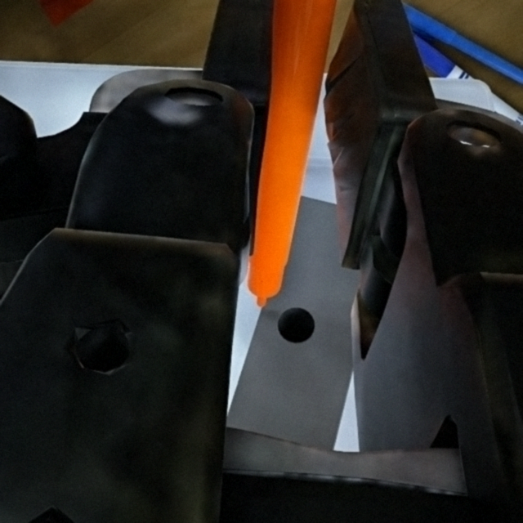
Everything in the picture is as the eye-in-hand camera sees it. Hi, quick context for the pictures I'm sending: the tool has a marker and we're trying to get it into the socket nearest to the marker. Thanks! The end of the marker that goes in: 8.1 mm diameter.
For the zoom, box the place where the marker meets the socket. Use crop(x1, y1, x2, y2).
crop(170, 210, 330, 370)
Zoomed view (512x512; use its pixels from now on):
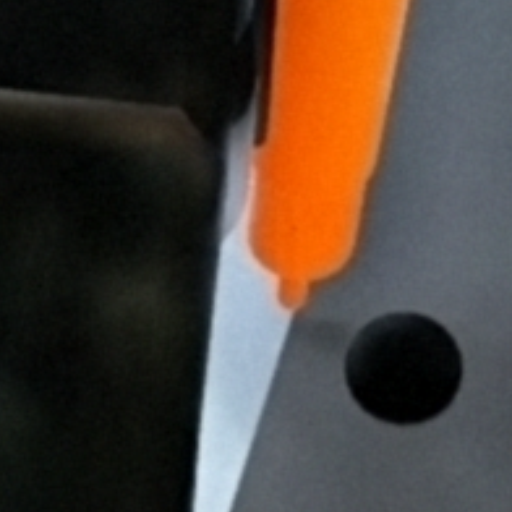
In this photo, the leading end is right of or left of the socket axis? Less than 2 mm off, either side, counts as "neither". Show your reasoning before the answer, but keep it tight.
Leading end at (290,303), socket at (403,367)
Gap along the axis ≈ 2.2 mm
Pushed straight in, it lands at (291,312)
Its miss has a component of 109.2 px left
Scale that way ≈ 12.63 px/mm
Offset = 109.2 / 12.63 = 8.6 mm
So: Left
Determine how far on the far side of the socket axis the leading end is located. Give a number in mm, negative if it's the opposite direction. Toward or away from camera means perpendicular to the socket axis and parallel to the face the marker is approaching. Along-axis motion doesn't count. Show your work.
Leading end at (290,303), socket at (403,367)
Gap along the axis ≈ 2.2 mm
Pushed straight in, it lands at (291,312)
Its miss has a component of 60.0 px away from the camera
Scale that way ≈ 12.01 px/mm
Offset = 60.0 / 12.01 = 5.0 mm
So: 5.0
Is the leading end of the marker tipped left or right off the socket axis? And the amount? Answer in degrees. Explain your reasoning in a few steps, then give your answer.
Leading end at (290,303)
30 mm back along its center line: (326,61)
If it were straight, that would be at (270,145)
The difference has a component of 58.9 px right
At about 15.34 px/mm, that's 58.9 / 15.34 = 3.8 mm
Its rear end leans asin(3.8 / 30) = 7° that way, so its leading end points left
So: Left, 7°
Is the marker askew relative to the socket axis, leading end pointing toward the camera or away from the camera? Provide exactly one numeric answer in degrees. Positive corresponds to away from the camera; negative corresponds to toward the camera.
-12
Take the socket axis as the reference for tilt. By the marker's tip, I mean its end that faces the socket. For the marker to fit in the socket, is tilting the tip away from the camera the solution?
Yes
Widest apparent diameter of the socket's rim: 119 px
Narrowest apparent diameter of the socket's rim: 112 px
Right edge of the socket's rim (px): (463,364)
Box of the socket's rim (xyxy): [345, 312, 462, 424]
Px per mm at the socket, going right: 12.7
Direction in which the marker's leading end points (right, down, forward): [-0.08, 0.59, 0.80]
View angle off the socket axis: 18°
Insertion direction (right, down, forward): [0.04, 0.41, 0.91]
